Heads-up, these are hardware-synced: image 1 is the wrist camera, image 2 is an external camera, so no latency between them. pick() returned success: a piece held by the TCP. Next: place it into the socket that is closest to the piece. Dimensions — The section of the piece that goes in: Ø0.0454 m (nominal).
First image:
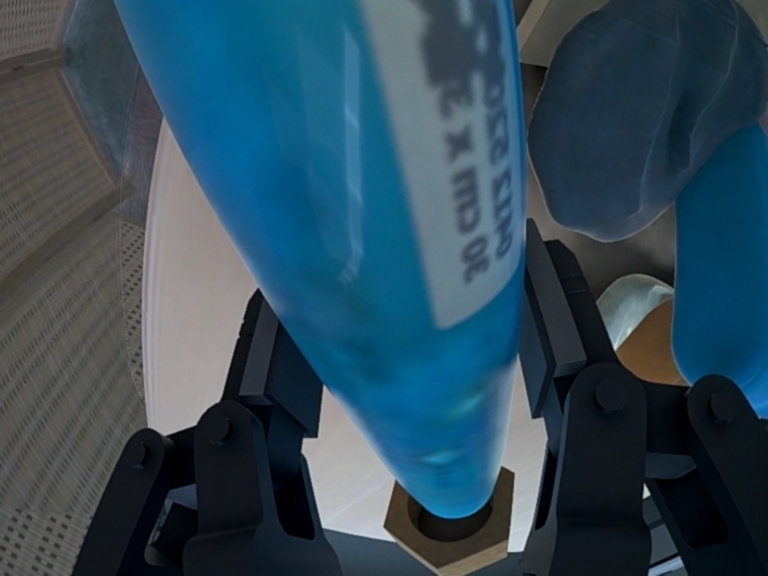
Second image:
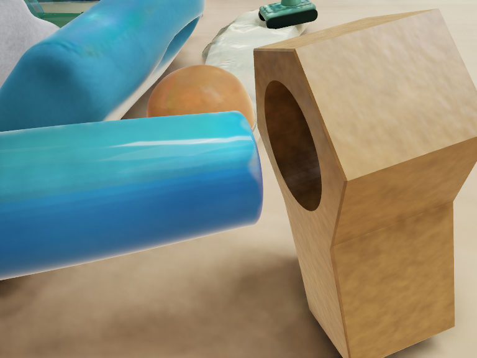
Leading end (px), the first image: (454, 479)
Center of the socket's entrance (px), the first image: (450, 501)
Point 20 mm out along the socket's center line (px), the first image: (446, 489)
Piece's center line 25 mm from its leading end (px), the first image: (451, 468)
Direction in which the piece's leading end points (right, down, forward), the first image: [0.22, 0.67, 0.71]
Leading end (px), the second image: (245, 168)
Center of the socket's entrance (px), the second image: (289, 147)
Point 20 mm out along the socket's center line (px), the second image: (238, 163)
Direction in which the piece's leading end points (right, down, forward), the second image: [0.96, -0.15, 0.24]
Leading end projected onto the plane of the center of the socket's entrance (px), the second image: (286, 154)
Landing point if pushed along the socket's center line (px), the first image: (457, 491)

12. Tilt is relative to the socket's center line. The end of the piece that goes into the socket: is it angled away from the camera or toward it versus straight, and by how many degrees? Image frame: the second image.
Away from the camera, 5°

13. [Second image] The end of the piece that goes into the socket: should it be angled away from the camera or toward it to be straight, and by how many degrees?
Toward the camera, 5°

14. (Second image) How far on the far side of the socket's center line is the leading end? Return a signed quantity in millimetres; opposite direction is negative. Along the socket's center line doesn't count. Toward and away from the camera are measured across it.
7

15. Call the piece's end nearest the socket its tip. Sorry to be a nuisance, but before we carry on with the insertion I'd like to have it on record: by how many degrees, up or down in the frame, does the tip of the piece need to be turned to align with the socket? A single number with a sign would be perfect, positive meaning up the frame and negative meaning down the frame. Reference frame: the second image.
+9°

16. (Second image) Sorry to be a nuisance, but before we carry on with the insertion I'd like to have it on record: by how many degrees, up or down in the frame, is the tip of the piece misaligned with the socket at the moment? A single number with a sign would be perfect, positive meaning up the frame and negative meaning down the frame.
-9°
